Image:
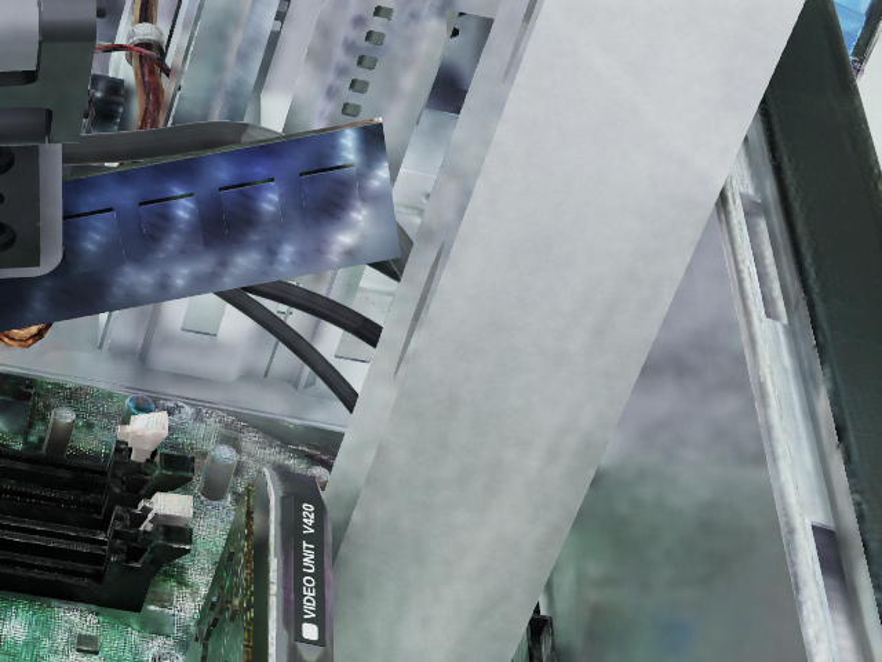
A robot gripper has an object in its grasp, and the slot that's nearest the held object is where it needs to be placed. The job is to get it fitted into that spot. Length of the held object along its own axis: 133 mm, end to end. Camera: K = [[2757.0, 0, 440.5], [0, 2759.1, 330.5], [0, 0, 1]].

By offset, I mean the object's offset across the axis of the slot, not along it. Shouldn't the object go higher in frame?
No
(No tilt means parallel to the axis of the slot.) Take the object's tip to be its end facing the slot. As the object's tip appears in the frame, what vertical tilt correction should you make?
Tip tilted down
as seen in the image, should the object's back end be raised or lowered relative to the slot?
it should be raised.
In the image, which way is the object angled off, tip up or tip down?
Tip up
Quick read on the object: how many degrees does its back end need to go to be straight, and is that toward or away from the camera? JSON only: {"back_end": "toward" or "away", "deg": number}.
{"back_end": "toward", "deg": 8}
